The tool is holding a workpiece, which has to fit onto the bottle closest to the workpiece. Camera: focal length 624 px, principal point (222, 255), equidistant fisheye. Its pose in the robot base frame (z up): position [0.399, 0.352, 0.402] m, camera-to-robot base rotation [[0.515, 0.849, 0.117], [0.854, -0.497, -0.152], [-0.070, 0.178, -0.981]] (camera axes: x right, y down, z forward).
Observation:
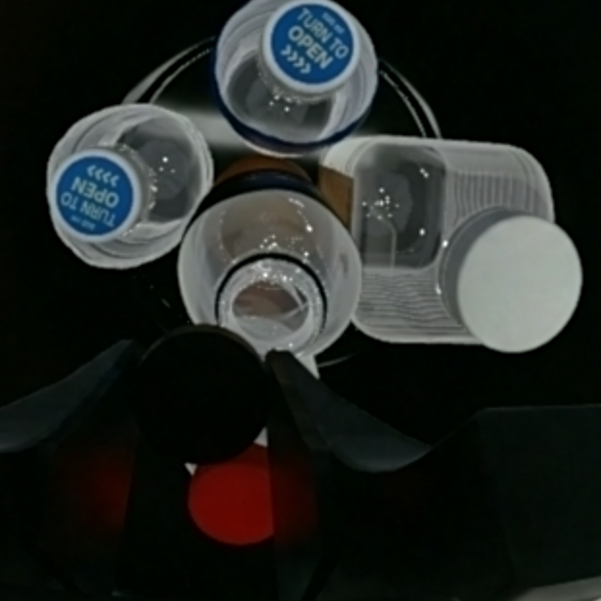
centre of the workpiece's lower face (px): (202, 388)
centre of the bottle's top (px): (270, 321)
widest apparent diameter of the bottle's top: 98 px
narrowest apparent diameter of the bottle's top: 93 px
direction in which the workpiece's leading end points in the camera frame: [0.00, -0.04, 1.00]
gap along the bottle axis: 20.9 mm
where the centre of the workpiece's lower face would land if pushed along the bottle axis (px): (210, 357)
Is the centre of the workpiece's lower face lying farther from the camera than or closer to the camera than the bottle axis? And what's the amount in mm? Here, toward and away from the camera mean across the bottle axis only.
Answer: farther, 11.9 mm
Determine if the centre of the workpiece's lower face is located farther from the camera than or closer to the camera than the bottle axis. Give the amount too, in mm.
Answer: farther, 11.9 mm
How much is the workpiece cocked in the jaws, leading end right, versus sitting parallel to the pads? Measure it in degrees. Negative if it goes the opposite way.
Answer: -0.4
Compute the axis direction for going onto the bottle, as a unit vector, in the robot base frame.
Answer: [0.00, 0.00, -1.00]
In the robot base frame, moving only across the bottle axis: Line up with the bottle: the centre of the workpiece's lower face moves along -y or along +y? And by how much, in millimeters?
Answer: +y, 18.4 mm
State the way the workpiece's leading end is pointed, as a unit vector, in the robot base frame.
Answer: [0.09, -0.13, -0.99]
